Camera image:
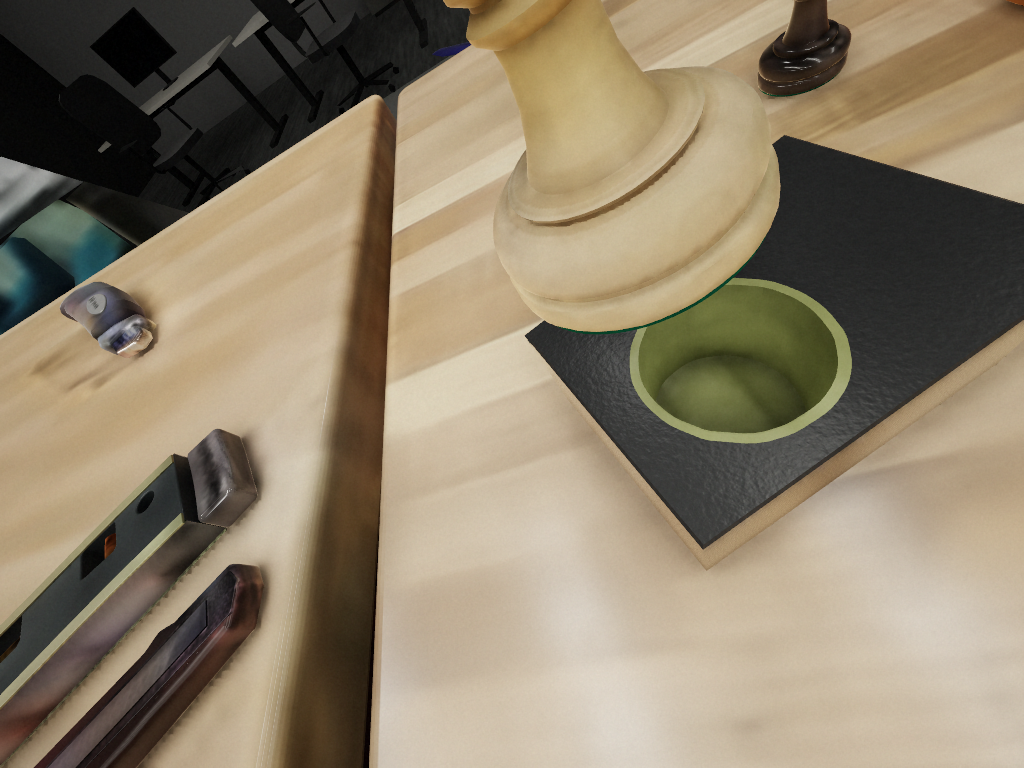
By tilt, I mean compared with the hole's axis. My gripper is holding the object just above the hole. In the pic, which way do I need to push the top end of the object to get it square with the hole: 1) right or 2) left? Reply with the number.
1
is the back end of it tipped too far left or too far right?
left
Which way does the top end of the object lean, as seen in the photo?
Left
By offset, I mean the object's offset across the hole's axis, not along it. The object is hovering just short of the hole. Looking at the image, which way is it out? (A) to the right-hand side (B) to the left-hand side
B
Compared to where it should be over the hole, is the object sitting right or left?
left
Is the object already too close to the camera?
Yes
